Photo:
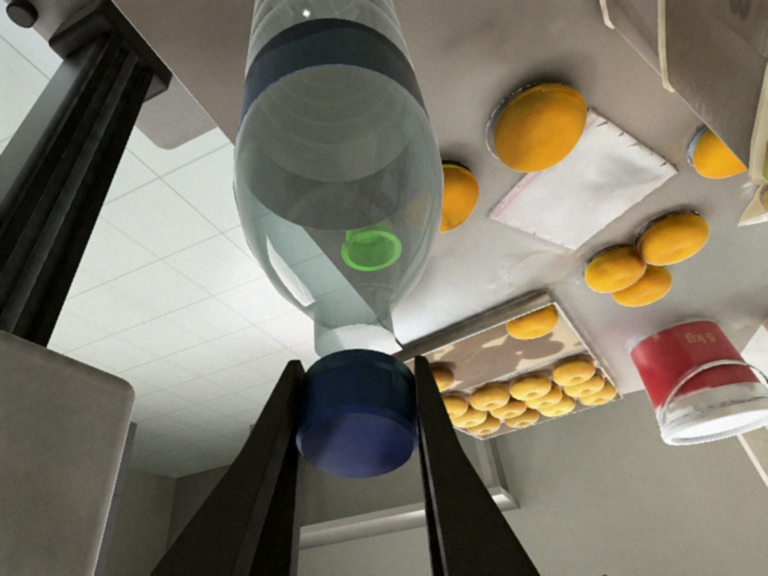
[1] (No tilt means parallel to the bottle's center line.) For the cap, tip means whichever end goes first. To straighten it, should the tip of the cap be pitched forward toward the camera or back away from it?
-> The tip should be pitched forward toward the camera.

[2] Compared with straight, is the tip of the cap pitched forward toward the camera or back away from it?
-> The tip is pitched back away from the camera.

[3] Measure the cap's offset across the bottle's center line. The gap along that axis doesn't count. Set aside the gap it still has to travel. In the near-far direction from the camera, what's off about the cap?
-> It's too far from the camera.

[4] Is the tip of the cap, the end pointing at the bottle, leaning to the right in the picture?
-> Yes
